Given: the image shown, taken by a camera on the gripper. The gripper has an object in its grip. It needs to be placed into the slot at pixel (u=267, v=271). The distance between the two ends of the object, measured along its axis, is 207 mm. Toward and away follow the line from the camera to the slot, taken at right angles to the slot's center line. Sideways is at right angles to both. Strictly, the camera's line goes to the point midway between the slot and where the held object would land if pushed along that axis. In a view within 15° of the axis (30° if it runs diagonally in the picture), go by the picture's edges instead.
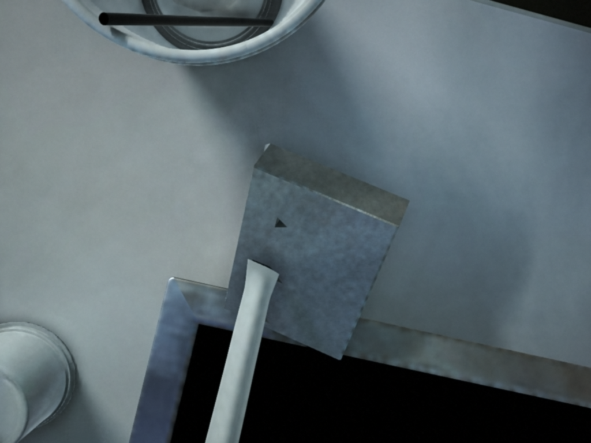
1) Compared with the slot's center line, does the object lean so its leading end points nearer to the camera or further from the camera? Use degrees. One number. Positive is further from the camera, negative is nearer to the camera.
-1
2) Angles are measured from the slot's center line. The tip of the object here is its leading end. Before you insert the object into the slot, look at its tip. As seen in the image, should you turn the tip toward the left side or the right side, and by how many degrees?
The right side, 14 degrees
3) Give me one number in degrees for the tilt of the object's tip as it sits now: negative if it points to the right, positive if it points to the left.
+14°
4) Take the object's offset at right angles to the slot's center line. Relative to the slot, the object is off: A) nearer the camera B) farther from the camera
A
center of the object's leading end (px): (263, 266)
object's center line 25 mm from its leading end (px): (250, 322)
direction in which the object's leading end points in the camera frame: [0.14, -0.71, 0.69]
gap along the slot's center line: 7.0 mm
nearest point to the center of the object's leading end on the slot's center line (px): (259, 283)
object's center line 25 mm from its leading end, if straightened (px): (234, 314)
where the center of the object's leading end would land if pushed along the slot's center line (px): (271, 254)
